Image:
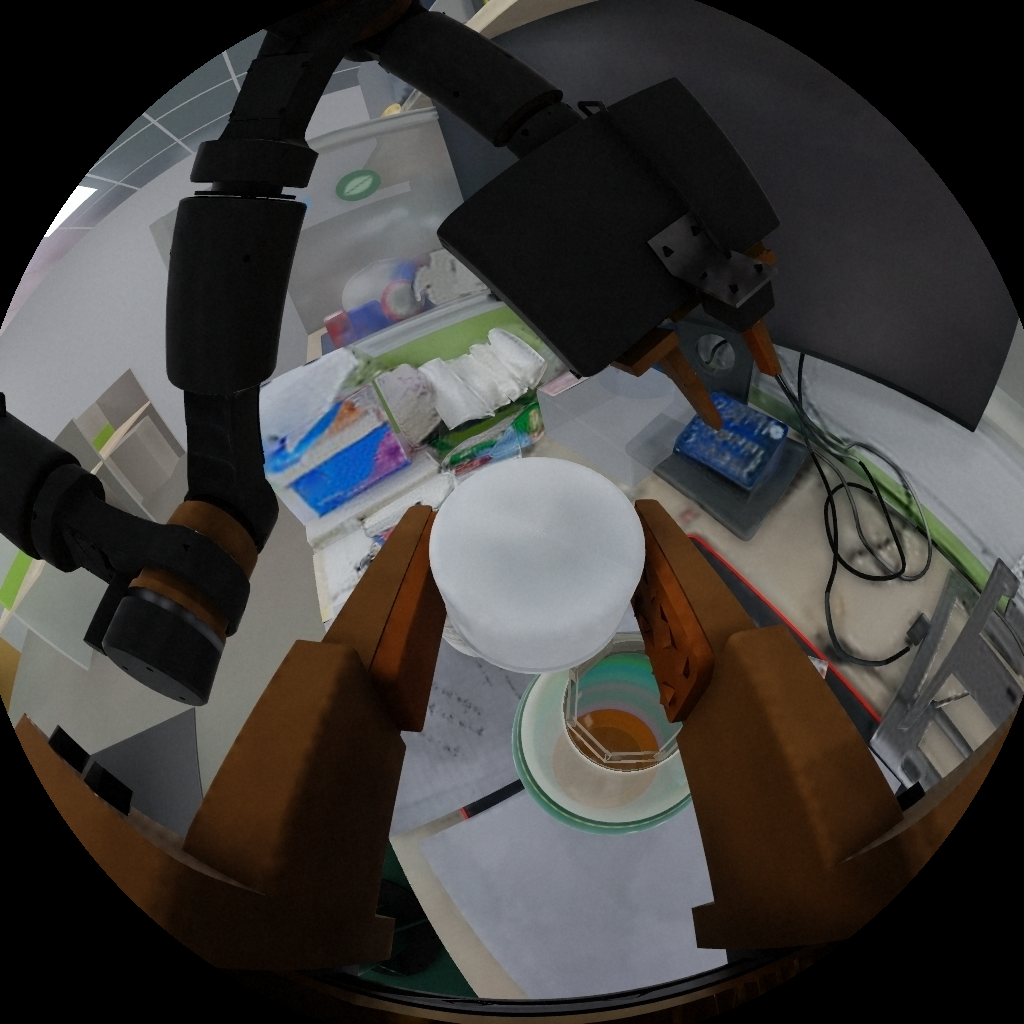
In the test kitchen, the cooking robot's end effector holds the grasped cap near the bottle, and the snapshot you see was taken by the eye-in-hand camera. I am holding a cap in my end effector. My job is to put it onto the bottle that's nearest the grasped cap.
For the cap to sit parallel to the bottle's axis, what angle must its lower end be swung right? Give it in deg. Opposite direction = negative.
9
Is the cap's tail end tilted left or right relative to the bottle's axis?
Right
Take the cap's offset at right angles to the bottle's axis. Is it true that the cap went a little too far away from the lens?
Yes
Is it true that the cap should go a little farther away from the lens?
No
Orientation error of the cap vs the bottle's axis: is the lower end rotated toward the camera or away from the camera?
Away
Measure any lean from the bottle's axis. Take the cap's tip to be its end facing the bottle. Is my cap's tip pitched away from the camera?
Yes.
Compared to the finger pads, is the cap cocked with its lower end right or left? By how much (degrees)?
0 deg
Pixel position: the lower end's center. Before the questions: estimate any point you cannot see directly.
[536, 585]
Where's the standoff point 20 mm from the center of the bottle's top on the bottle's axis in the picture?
[651, 653]
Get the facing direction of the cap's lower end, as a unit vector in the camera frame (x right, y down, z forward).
[0.05, 0.61, 0.79]
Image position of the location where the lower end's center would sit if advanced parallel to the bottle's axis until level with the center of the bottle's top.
[545, 615]
